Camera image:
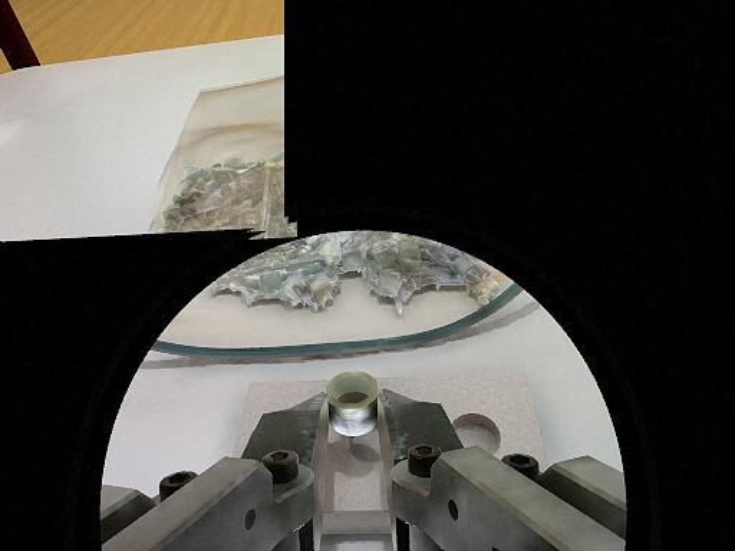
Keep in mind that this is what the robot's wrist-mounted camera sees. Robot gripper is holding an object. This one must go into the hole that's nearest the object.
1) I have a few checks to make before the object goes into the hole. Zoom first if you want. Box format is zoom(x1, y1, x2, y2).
zoom(270, 380, 430, 540)
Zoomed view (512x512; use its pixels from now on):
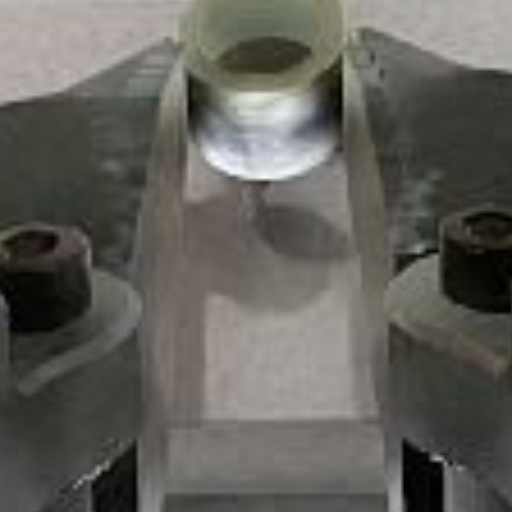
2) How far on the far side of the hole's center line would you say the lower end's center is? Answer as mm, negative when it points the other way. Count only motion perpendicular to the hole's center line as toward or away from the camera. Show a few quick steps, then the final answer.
Lower end at [271, 125], hole at [323, 186]
Gap along the axis ≈ 16.3 mm
Pushed straight in, it lands at [291, 217]
Its miss has a component of 23.0 px toward the camera
Scale that way ≈ 9.65 px/mm
Offset = 23.0 / 9.65 = 2.4 mm
Answer: -2.4
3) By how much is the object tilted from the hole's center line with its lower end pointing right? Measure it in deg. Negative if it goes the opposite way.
-4
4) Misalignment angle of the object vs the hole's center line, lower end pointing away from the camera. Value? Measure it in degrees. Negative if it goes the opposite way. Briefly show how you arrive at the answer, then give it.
Lower end at [271, 125]
10 mm back along its center line: [262, 41]
If it were straight, that would be at [256, 60]
The difference has a component of 18.9 px away from the camera
At about 10.08 px/mm, that's 18.9 / 10.08 = 1.9 mm
Its upper end leans asin(1.9 / 10) = 11° that way, so its lower end points toward the camera
Answer: -11
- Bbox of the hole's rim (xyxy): [244, 114, 403, 263]
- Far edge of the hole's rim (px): [308, 116]
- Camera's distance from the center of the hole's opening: 16.2 cm
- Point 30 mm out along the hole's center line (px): [288, 2]
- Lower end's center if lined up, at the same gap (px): [305, 93]
